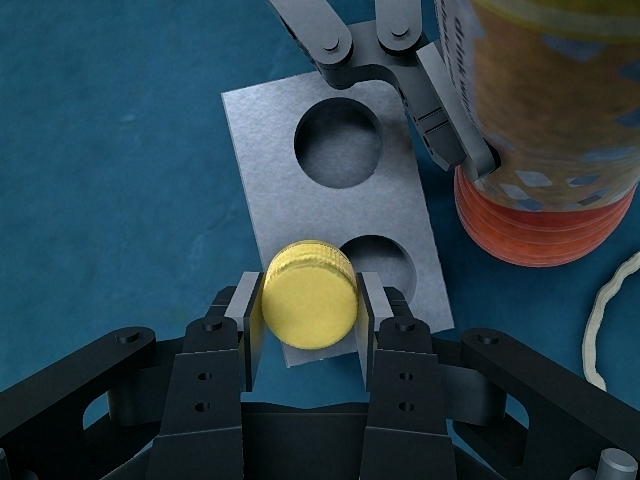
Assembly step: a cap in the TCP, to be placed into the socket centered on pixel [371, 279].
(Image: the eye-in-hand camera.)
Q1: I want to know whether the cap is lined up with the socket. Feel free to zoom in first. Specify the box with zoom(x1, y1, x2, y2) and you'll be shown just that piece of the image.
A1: zoom(100, 90, 460, 450)
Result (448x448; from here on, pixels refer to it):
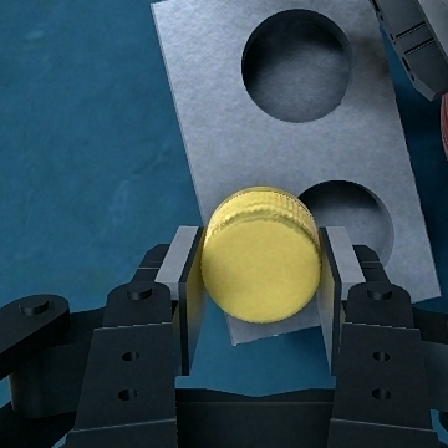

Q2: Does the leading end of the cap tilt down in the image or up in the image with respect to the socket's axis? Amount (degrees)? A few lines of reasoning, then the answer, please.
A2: Leading end at [262, 239]
20 mm back along its center line: [261, 270]
If it were straight, that would be at [261, 249]
The difference has a component of 21.5 px down in the image
At about 4.11 px/mm, that's 21.5 / 4.11 = 5.2 mm
Its tail end leans asin(5.2 / 20) = 15° that way, so its leading end points up in the image
Final answer: up, 15 deg

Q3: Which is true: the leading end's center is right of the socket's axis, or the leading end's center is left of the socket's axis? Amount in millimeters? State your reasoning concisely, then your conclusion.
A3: Leading end at [262, 239], socket at [337, 236]
Gap along the axis ≈ 11.5 mm
Pushed straight in, it lands at [262, 235]
Its miss has a component of 75.3 px left
Scale that way ≈ 3.39 px/mm
Offset = 75.3 / 3.39 = 22.2 mm
Final answer: left, 22.2 mm

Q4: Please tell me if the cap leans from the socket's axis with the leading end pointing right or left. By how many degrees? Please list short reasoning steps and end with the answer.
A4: Leading end at [262, 239]
20 mm back along its center line: [261, 270]
If it were straight, that would be at [261, 249]
The difference has a component of 0.4 px right
At about 4.12 px/mm, that's 0.4 / 4.12 = 0.1 mm
Its tail end leans asin(0.1 / 20) = 0° that way
Final answer: 0 deg
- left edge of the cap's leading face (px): [206, 240]
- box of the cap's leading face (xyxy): [206, 187, 317, 290]
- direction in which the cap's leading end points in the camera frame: [-0.01, -0.29, 0.96]
